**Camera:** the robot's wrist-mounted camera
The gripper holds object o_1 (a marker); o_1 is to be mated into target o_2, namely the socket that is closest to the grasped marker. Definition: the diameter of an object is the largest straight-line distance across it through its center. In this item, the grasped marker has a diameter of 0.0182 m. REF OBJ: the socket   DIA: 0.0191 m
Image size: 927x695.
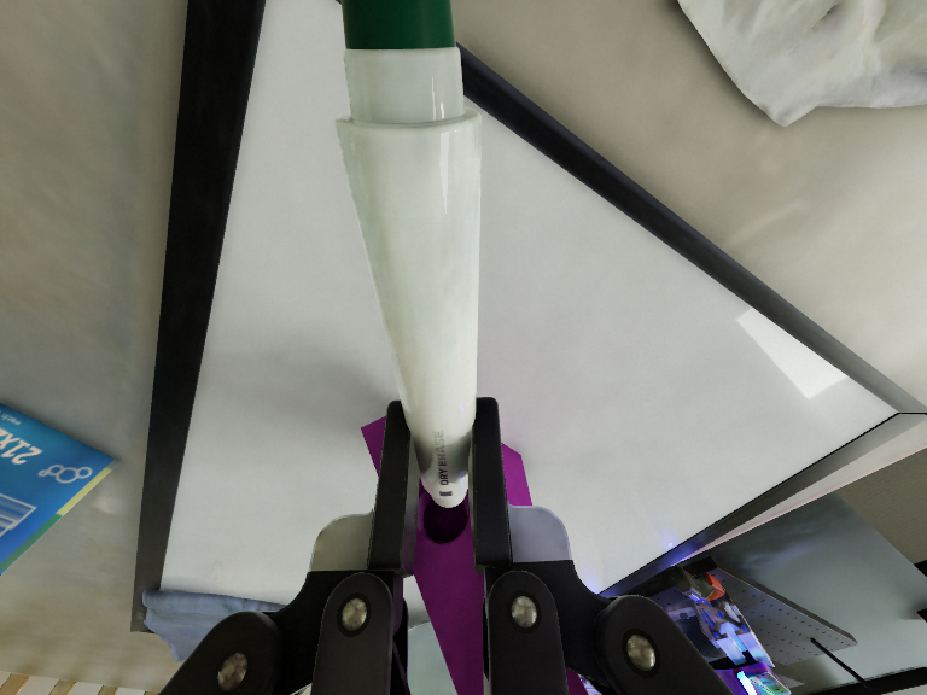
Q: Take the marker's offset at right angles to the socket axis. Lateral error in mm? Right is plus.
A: 2.3 mm

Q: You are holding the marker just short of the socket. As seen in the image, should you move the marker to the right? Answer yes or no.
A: No

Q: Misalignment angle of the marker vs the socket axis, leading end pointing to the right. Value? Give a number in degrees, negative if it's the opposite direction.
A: +0.6

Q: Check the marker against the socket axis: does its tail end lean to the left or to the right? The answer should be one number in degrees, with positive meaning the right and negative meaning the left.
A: -0.6

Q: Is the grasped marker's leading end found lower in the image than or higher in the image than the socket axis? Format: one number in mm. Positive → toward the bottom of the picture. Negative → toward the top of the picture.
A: -7.3

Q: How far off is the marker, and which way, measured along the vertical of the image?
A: 7.3 mm toward the top

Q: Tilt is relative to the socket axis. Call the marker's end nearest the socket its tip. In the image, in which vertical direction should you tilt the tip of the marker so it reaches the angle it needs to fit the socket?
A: Up

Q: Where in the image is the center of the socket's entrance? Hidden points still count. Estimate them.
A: (441, 512)

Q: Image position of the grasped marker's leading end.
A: (448, 489)

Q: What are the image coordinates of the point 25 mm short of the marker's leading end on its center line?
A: (445, 457)

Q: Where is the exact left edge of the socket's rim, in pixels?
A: (415, 512)

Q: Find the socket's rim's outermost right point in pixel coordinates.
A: (468, 512)

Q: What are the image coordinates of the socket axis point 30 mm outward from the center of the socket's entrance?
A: (435, 501)

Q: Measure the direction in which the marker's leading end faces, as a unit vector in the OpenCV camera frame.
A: [0.01, 0.71, 0.70]

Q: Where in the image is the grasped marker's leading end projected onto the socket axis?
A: (441, 511)

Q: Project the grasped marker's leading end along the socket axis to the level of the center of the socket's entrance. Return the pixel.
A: (449, 490)

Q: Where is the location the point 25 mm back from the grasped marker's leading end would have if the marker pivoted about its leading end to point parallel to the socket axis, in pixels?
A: (445, 476)
